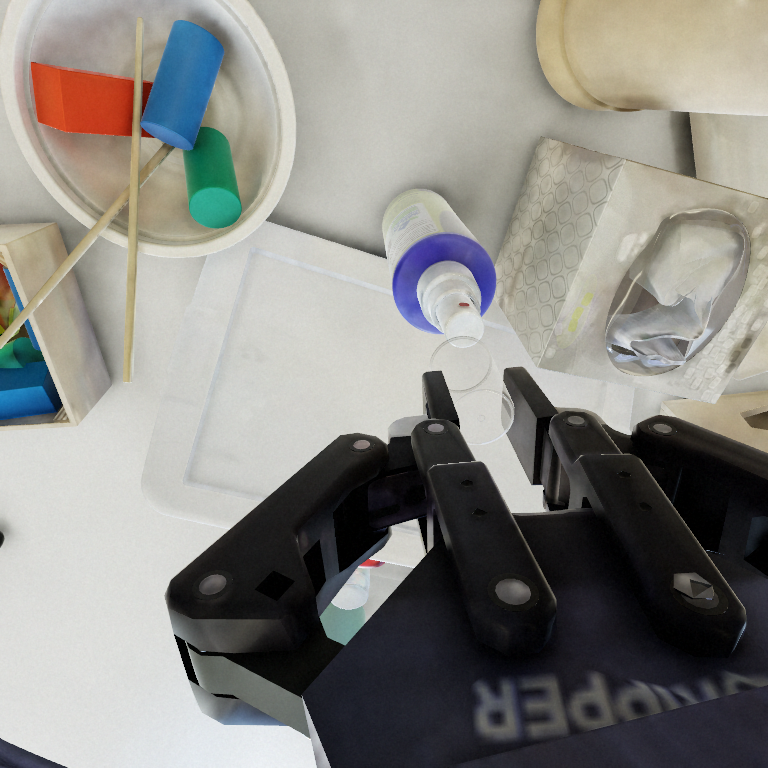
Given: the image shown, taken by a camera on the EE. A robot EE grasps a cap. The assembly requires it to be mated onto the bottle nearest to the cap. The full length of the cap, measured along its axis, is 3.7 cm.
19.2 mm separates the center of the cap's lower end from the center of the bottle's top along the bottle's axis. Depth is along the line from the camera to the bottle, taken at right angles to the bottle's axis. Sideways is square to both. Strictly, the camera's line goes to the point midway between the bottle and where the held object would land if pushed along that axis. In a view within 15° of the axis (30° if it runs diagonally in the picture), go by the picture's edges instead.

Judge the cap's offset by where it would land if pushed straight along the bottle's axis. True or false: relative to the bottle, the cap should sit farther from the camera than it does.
False
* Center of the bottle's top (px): (464, 330)
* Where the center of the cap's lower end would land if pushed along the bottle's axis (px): (452, 343)
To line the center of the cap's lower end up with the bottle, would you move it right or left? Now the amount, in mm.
Right, 6 mm
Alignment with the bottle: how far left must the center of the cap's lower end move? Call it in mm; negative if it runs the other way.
-6
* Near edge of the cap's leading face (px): (449, 338)
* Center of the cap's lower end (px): (460, 364)
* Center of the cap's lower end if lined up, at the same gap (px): (474, 351)
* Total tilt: 0.8 degrees
